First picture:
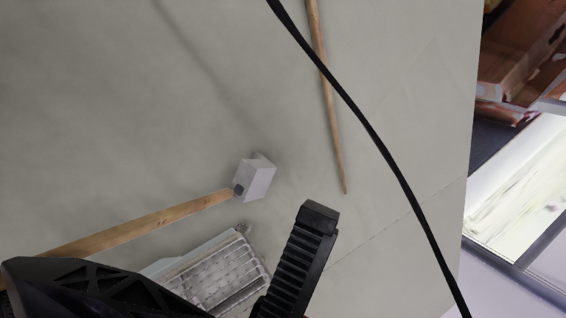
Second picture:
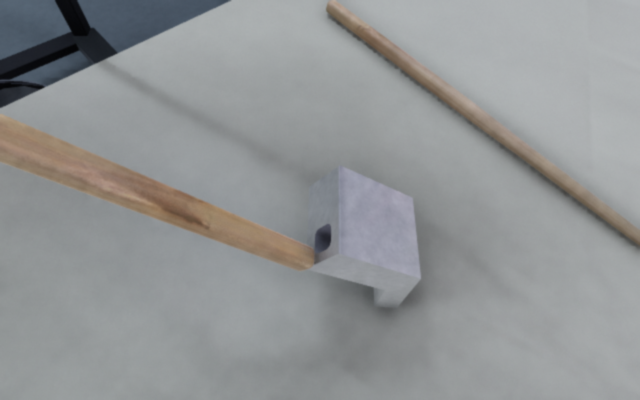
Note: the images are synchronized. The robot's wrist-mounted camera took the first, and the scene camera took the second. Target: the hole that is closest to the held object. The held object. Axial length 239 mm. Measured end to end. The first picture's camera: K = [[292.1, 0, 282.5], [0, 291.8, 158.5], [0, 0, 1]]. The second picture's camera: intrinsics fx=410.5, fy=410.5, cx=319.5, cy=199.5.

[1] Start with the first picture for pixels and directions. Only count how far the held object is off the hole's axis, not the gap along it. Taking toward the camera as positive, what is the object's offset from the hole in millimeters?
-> -8 mm
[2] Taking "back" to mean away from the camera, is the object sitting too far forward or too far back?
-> too far back
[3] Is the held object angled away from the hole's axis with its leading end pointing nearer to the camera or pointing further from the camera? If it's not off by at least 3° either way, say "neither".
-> further
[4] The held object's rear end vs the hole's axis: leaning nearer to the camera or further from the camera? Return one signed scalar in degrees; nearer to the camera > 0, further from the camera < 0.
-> 7.8
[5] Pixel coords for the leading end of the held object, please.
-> (230, 192)
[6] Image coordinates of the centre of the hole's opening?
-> (238, 189)
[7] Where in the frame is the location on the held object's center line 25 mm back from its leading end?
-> (214, 198)
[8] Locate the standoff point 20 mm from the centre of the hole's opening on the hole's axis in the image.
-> (224, 192)
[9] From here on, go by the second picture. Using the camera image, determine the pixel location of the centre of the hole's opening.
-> (322, 238)
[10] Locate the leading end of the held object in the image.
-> (308, 260)
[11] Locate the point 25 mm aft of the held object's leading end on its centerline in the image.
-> (244, 235)
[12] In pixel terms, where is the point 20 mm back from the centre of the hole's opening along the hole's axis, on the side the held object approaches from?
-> (267, 220)
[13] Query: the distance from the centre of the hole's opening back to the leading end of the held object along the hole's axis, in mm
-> 1 mm
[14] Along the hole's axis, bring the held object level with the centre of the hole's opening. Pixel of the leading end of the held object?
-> (311, 261)
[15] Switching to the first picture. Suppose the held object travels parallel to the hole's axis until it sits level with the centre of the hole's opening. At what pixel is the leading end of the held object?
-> (230, 192)
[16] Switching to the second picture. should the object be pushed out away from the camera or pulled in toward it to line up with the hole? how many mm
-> pulled in toward the camera, 3 mm
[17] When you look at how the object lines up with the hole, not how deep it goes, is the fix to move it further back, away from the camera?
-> No
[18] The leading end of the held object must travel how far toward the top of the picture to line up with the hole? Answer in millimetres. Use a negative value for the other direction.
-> 8
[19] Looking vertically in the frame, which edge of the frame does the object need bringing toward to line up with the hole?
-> The top edge
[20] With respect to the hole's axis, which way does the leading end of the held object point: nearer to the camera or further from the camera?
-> further
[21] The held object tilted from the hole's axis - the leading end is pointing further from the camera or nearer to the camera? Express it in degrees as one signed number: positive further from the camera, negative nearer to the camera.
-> 7.9
